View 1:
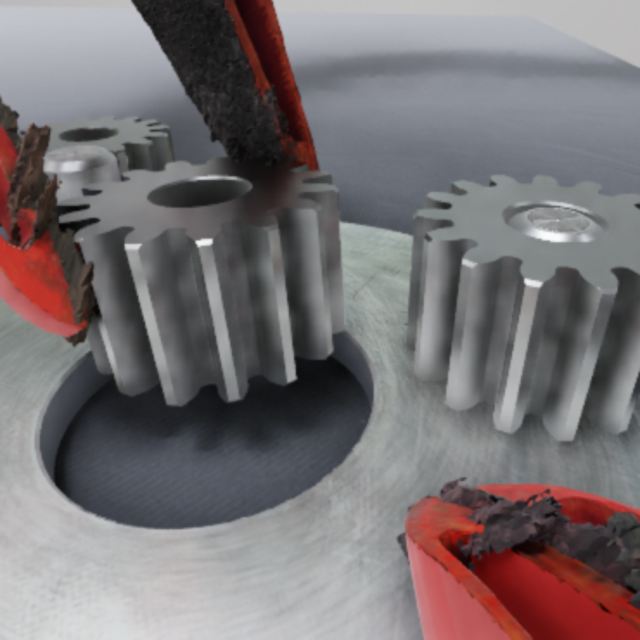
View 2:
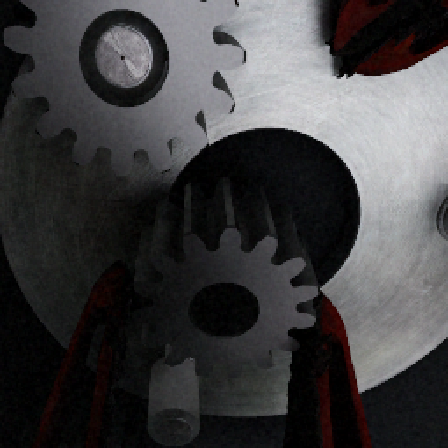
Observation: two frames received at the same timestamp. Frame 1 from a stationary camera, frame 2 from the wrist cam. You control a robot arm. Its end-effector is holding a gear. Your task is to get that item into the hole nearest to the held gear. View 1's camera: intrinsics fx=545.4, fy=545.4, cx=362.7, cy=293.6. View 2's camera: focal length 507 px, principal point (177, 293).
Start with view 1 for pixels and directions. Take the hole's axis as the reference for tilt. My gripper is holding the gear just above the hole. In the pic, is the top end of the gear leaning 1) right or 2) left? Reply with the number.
2

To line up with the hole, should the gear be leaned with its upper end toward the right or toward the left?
Its upper end should be leaned toward the right.

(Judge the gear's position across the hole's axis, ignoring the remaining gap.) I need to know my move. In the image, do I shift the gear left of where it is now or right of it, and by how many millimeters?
Left of it, 3.0 mm

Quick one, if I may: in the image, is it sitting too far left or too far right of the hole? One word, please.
right

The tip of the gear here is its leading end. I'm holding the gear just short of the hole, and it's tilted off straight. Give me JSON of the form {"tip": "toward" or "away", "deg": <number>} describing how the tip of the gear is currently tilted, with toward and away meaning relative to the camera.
{"tip": "toward", "deg": 3}

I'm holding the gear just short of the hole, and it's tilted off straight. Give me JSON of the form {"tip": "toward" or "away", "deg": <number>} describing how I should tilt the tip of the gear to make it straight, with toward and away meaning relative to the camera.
{"tip": "away", "deg": 3}

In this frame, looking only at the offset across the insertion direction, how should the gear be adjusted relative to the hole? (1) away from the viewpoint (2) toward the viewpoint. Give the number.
2

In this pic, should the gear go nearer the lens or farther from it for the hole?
Nearer

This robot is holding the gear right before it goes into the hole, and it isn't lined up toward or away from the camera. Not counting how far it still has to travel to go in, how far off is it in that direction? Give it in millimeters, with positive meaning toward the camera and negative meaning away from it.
-11.7 mm
